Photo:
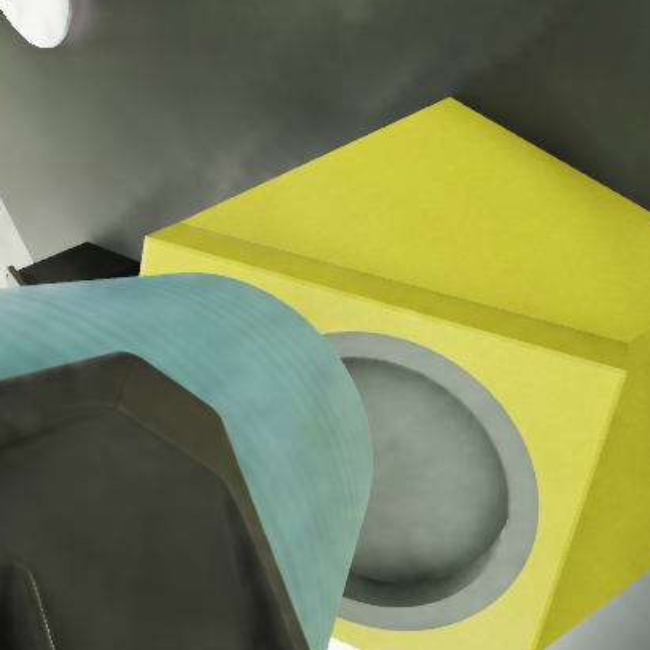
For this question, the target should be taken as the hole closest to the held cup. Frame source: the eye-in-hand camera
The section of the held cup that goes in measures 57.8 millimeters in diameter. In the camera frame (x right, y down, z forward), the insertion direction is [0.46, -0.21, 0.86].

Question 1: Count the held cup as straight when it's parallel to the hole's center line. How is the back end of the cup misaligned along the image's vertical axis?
Tilted up

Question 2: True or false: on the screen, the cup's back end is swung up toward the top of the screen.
True

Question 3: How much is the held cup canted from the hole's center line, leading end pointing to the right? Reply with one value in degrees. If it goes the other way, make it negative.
+1.0

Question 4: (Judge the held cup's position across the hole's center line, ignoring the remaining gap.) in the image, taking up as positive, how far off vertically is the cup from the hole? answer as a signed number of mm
+32.0 mm

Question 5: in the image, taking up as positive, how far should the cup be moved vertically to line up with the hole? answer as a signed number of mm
-32.0 mm
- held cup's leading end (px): [209, 434]
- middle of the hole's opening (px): [367, 484]
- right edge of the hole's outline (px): [509, 515]
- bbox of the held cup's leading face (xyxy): [69, 272, 374, 591]
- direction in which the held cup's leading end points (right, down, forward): [0.48, -0.18, 0.86]
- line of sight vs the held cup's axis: 32.2 degrees
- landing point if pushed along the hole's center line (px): [313, 337]
